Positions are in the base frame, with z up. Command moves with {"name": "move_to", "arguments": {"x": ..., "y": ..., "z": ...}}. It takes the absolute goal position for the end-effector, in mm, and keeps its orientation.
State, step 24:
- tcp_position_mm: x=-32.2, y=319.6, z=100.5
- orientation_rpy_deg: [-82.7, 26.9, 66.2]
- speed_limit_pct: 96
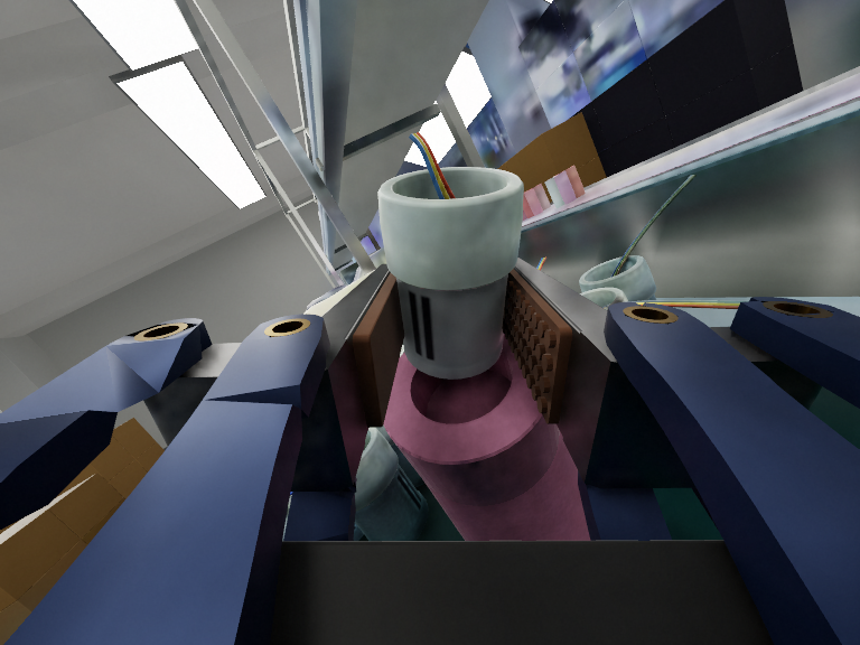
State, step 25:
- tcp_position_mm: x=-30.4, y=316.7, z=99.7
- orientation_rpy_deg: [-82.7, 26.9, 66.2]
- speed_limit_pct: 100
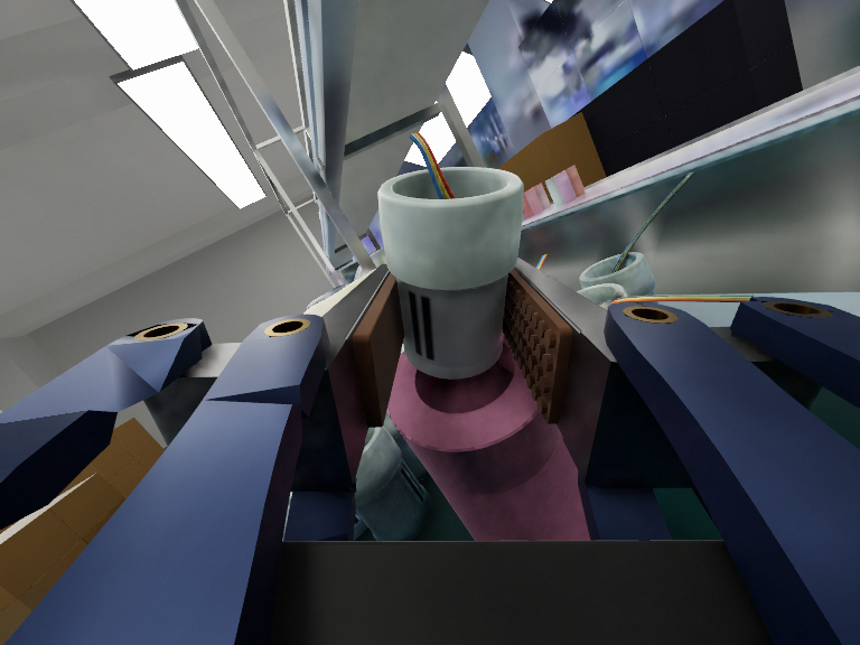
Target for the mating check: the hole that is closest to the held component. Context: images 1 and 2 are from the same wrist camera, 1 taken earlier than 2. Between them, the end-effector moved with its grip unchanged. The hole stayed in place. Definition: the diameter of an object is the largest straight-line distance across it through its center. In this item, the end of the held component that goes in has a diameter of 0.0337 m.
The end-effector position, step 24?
x=-32.2, y=319.6, z=100.5

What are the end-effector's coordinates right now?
x=-30.4, y=316.7, z=99.7
